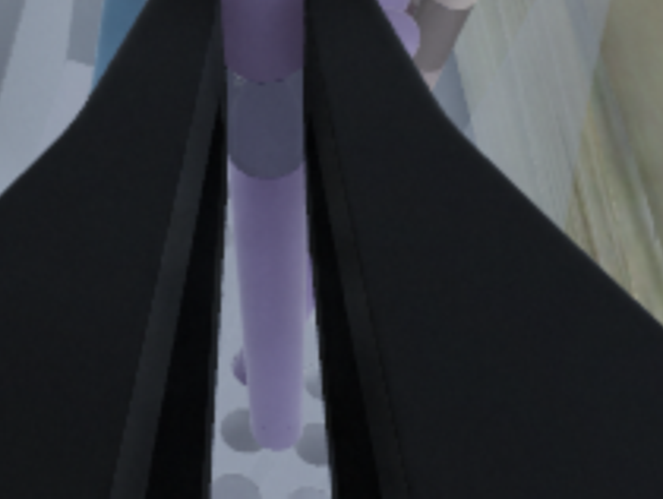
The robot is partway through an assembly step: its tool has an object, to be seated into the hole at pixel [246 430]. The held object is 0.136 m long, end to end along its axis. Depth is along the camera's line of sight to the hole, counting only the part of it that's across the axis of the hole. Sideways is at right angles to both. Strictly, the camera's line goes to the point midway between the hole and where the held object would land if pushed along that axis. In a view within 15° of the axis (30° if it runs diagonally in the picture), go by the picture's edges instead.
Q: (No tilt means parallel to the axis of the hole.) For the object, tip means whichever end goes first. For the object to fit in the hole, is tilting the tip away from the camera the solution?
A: No
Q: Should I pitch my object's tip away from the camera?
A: No.
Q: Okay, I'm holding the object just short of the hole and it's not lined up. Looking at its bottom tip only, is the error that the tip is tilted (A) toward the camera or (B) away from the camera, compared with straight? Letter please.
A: B
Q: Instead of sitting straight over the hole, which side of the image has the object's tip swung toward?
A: Right
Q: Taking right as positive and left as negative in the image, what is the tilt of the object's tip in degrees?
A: 10°
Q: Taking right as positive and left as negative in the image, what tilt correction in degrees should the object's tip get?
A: -10°
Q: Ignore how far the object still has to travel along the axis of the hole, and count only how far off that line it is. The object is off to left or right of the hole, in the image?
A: Right
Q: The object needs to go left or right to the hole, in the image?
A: Left
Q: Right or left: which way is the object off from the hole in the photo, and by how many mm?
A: Right, 4.7 mm
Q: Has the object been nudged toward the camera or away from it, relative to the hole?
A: Toward it
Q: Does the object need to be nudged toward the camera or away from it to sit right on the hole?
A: Away from it
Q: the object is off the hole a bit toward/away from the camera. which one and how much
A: toward, 4.5 mm
